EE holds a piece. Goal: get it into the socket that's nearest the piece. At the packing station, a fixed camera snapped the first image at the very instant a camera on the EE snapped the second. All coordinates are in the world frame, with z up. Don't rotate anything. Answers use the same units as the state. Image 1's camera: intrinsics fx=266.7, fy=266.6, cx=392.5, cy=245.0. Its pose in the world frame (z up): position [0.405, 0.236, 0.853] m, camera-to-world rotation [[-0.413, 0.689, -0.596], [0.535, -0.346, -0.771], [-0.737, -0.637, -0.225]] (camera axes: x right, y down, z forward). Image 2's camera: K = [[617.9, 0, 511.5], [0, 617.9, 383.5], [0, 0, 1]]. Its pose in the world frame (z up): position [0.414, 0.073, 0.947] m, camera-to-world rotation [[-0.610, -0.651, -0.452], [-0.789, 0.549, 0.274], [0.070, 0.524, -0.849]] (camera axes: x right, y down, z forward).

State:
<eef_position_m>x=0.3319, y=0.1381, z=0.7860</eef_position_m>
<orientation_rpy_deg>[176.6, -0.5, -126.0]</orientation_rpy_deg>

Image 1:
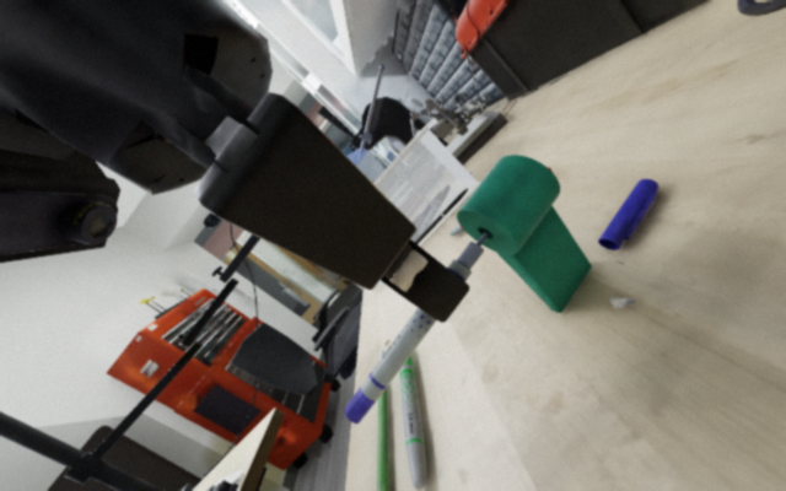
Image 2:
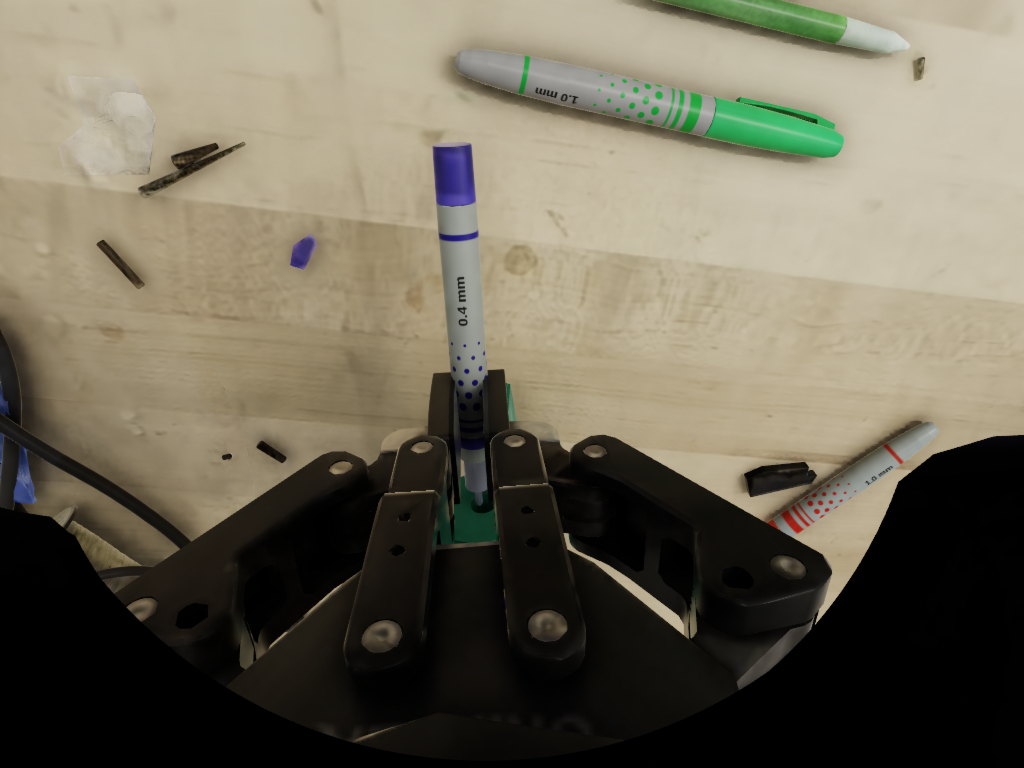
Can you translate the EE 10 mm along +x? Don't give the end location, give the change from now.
x=0.0100, y=0.0000, z=0.0000

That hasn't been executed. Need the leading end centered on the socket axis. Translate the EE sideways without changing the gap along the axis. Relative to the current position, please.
x=-0.0008, y=-0.0013, z=-0.0002
